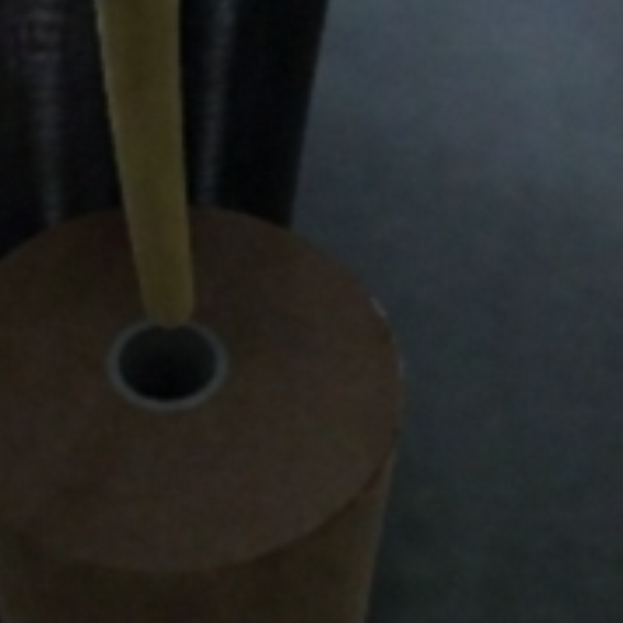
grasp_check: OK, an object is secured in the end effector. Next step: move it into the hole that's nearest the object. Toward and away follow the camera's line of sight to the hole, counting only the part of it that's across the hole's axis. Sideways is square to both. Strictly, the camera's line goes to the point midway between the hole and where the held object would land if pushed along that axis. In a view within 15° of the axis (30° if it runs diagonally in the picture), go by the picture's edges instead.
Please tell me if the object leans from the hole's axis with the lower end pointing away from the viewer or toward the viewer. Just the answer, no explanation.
away

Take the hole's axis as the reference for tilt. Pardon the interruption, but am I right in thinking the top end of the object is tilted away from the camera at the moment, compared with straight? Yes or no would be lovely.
No

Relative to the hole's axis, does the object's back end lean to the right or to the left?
left

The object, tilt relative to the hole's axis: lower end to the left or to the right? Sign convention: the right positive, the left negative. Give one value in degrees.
6

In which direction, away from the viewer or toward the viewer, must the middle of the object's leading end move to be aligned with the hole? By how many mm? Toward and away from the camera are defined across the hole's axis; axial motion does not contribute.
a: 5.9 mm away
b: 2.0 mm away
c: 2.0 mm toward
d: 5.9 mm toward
c

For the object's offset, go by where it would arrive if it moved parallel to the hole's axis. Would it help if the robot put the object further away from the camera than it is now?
No

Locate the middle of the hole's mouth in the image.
[167, 361]

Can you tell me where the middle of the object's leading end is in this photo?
[170, 313]

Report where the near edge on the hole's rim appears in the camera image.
[168, 401]

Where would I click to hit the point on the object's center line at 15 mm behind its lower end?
[150, 157]

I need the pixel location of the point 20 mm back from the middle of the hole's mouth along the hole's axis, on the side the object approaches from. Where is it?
[167, 146]

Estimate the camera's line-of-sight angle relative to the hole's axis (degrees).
42

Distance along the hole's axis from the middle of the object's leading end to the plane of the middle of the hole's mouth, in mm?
3.1 mm

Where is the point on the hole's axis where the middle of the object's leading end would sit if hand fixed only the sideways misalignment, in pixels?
[166, 333]

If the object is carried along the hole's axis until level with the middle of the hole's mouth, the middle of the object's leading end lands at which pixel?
[171, 342]

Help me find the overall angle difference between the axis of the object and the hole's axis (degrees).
6

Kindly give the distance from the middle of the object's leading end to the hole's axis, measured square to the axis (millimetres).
2.0
